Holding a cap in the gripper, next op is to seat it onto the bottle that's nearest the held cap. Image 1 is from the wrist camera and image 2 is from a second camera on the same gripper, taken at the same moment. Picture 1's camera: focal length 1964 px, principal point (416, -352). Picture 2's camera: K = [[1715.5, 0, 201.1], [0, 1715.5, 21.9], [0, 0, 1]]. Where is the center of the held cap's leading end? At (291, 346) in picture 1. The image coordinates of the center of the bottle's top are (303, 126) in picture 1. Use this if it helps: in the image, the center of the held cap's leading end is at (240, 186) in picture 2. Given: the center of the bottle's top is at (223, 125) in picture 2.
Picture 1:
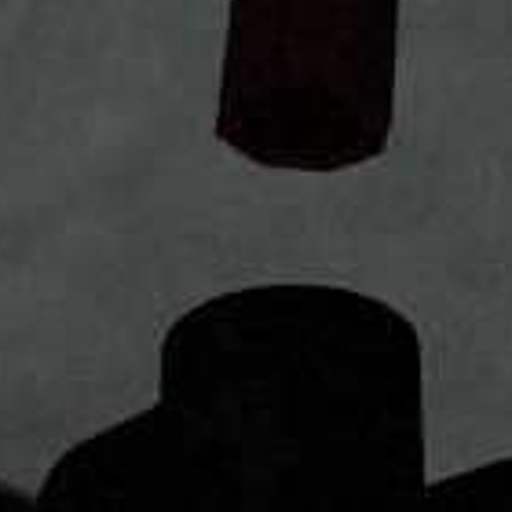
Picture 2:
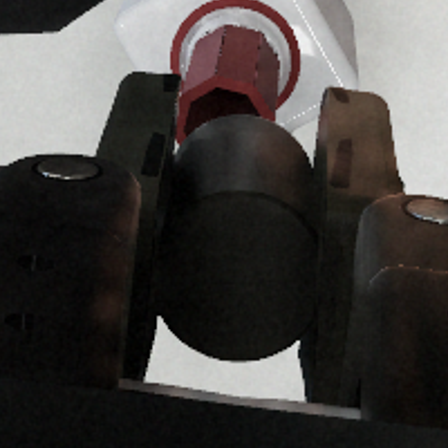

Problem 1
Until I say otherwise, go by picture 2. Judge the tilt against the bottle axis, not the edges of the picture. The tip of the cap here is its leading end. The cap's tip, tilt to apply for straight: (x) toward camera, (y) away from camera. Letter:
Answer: x

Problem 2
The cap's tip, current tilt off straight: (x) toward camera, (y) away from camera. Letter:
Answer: y

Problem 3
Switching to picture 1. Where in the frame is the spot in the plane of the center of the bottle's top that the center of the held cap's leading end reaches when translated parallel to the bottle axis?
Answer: (307, 156)

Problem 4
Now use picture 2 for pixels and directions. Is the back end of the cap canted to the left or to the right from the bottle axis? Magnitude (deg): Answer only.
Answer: 1° right

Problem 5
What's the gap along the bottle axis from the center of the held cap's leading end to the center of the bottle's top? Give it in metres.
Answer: 0.014 m

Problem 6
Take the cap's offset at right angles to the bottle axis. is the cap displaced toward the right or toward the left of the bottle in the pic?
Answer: toward the right

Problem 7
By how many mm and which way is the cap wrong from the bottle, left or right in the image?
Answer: 3 mm right

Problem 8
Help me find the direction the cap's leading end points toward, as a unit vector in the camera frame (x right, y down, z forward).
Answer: [0.03, -0.15, 0.99]

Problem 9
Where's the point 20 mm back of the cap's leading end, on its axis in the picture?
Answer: (239, 235)

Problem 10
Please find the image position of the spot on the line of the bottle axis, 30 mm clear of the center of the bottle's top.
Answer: (209, 206)

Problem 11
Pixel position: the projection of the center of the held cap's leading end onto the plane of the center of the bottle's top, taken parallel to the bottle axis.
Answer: (245, 150)

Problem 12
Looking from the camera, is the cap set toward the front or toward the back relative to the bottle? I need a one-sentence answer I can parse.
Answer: It is set toward the back.

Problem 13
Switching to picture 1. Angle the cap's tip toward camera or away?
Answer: toward
